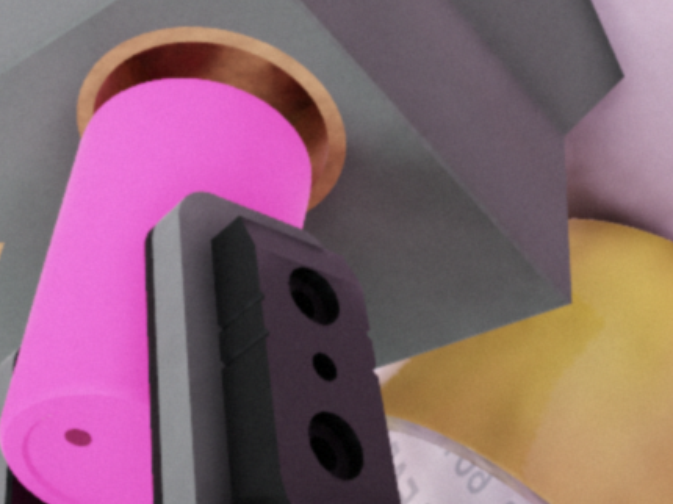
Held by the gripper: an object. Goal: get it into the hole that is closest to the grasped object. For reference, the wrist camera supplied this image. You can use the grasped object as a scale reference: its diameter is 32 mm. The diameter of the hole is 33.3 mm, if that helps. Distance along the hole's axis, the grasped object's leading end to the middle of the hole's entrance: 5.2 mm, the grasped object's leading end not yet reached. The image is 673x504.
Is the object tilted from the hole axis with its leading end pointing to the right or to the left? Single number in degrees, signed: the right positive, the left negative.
-2

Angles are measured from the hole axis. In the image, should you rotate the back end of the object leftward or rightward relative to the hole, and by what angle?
Leftward, 2°

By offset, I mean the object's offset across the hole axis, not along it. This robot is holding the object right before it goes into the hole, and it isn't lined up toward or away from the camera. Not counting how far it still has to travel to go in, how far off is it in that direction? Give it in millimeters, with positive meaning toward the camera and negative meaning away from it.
-1.6 mm

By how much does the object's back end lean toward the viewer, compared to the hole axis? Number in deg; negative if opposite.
1
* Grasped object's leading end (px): (194, 168)
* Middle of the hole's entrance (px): (208, 136)
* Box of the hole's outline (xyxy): [93, 41, 328, 220]
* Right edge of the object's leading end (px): (308, 198)
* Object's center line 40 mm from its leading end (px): (138, 413)
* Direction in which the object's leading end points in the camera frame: [0.18, -0.64, 0.75]
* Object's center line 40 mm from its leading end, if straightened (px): (124, 413)
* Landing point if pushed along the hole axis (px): (201, 143)
